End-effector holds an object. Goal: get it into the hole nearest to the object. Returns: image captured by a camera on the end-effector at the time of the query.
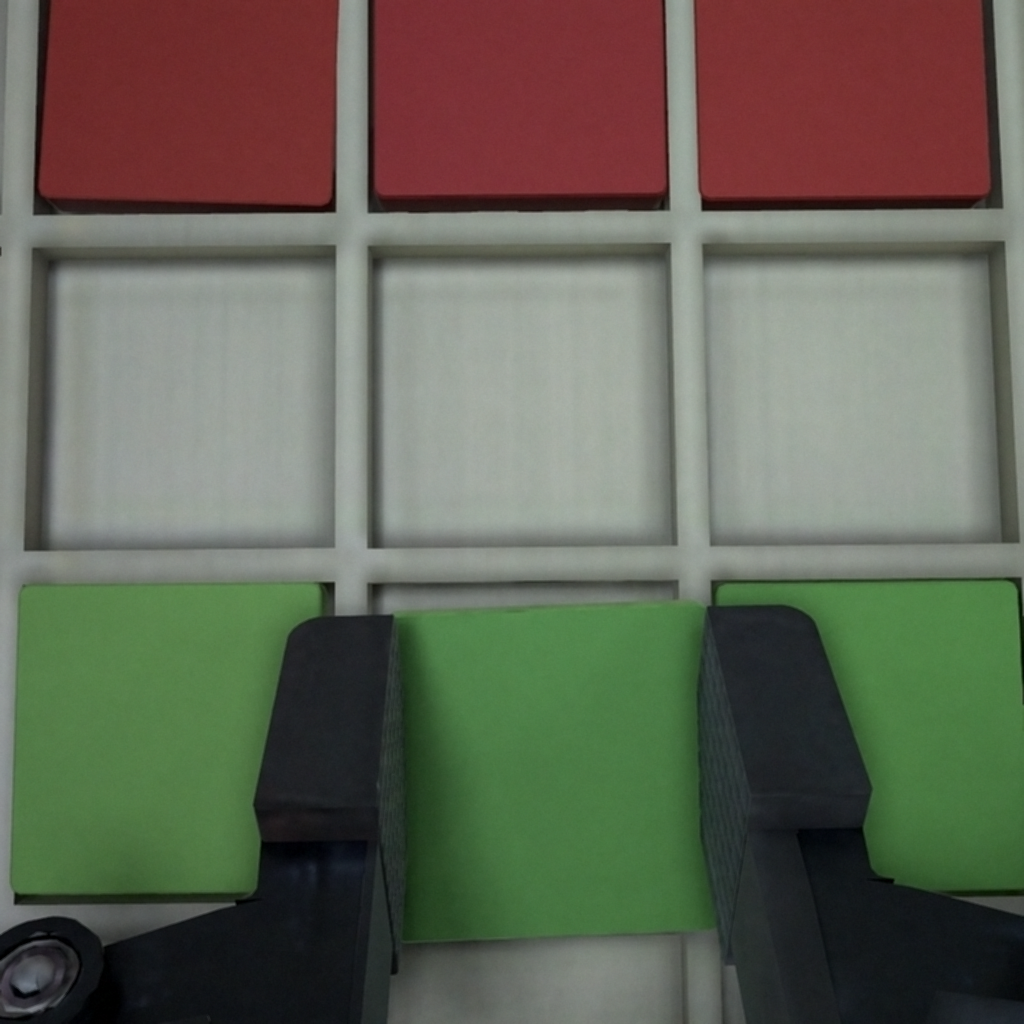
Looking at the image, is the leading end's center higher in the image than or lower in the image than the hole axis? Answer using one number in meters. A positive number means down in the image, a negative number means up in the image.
+0.0016
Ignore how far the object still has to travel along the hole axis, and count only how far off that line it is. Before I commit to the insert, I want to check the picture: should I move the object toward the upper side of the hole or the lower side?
Move it toward the upper side in the picture.
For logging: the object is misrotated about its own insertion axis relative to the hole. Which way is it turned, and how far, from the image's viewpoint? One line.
counterclockwise 2 degrees
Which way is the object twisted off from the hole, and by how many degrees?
Counterclockwise, 2°
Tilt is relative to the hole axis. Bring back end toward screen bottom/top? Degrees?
Toward screen top, 6°
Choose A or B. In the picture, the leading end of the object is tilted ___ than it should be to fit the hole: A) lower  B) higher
B
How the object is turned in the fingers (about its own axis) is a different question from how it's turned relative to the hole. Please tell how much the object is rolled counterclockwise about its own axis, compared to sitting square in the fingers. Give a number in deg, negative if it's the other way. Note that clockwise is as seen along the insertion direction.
+1
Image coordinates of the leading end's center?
(549, 763)
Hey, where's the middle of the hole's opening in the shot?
(524, 739)
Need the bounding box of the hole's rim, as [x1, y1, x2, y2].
[364, 578, 687, 903]
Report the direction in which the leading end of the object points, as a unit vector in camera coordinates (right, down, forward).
[-0.01, -0.01, 1.00]
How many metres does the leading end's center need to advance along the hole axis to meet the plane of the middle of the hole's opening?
Hard to tell when looking along the axis: probably 0.0010 to 0.0120 m. A side view would help.
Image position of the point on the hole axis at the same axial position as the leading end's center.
(525, 743)
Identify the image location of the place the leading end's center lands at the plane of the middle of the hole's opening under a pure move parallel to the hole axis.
(548, 758)
